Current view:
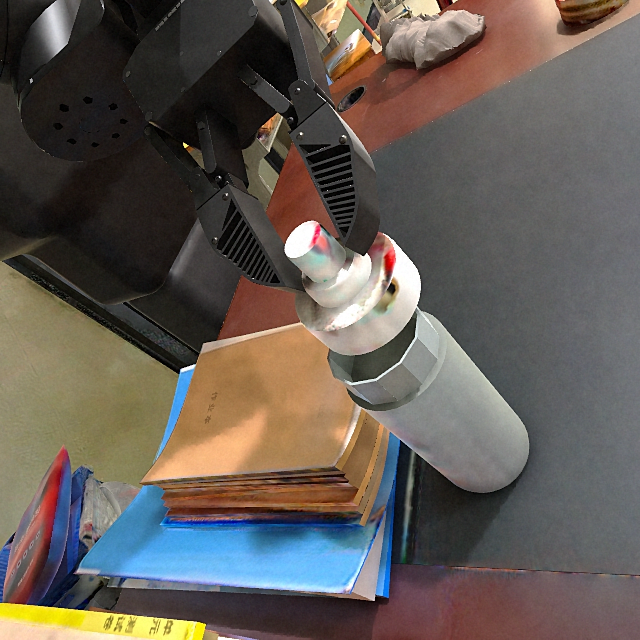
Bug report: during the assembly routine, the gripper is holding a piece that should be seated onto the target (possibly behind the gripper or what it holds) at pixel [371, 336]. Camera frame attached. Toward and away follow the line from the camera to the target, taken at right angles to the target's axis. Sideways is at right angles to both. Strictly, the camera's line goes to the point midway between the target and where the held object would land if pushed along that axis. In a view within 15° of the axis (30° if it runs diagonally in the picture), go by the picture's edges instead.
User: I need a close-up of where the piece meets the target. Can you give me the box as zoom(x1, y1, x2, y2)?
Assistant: zoom(230, 210, 470, 450)
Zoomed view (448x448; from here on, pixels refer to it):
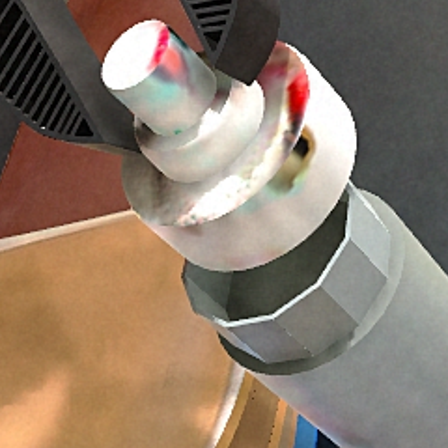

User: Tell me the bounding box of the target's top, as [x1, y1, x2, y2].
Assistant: [183, 155, 354, 326]

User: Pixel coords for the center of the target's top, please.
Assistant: (263, 236)

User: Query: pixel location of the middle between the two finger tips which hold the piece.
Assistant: (183, 117)

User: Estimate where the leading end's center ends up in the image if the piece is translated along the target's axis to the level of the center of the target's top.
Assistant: (267, 185)

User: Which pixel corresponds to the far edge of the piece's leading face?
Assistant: (203, 122)

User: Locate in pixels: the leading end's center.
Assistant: (253, 171)

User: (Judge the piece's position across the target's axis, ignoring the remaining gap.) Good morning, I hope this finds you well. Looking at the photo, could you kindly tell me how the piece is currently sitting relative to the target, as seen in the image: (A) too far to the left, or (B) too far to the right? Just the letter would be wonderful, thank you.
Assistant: B

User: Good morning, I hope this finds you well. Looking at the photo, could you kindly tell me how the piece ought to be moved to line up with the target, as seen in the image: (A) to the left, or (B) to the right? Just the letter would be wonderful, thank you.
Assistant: A

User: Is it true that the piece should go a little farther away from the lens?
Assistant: No

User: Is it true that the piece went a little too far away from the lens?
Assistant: Yes

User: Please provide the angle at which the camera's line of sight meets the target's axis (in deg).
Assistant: 49

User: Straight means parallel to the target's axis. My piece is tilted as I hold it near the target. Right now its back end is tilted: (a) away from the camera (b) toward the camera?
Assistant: b

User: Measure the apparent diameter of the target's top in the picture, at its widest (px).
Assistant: 202

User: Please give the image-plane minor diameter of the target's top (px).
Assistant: 132

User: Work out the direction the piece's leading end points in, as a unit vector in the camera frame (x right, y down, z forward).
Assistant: [0.58, 0.48, 0.66]

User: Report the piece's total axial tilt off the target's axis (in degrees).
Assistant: 7
